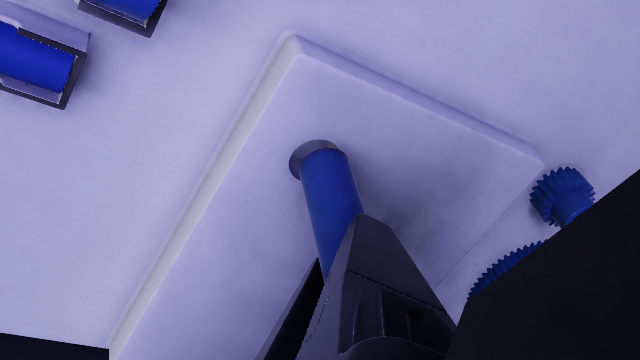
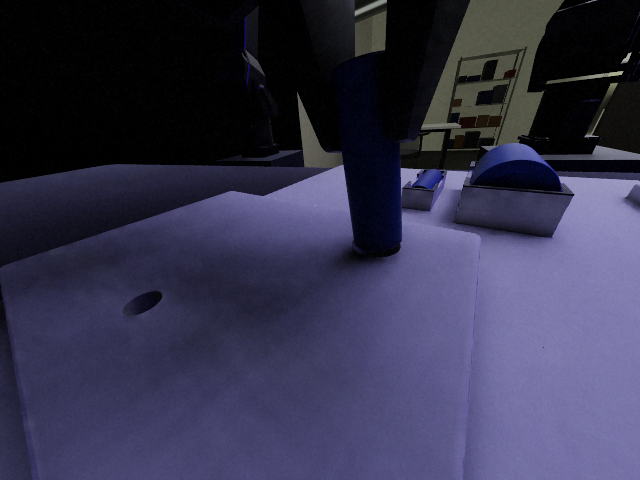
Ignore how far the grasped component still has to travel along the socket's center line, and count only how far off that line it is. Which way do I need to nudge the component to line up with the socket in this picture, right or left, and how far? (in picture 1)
Left, 2 mm
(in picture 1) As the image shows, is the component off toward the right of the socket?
Yes
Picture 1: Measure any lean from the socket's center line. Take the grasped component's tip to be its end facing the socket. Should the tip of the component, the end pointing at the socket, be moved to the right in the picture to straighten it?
No
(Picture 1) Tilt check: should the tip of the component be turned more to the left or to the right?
left
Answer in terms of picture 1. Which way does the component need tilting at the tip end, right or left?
Left
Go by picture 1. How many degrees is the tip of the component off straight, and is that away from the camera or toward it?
6.3°, toward the camera
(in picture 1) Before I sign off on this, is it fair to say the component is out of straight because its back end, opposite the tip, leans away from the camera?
Yes
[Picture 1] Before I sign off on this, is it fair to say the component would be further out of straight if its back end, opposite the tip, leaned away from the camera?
Yes
